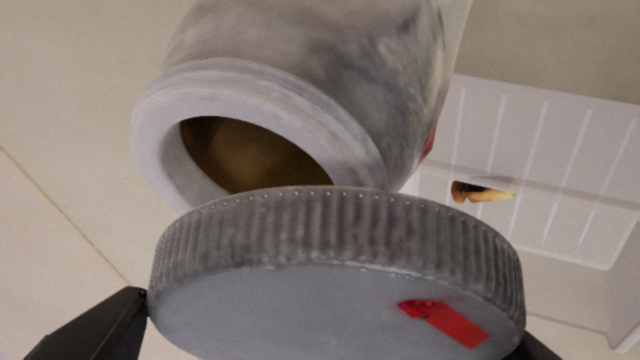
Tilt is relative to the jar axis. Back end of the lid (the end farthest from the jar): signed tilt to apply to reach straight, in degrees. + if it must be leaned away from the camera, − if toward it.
-2.1°
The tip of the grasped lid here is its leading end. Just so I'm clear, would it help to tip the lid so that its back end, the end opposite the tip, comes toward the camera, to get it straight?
Yes
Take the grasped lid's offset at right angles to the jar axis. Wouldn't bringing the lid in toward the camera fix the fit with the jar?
No
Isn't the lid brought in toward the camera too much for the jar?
Yes
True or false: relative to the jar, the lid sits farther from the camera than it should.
False
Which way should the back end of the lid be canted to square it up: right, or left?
It should be canted left.
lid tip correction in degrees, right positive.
17.6
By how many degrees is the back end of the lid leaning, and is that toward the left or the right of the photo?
17.6°, toward the right.
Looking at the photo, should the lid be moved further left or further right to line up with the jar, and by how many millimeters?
Further left, 18.2 mm
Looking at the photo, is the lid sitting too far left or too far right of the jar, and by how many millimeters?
Too far right, 18.2 mm
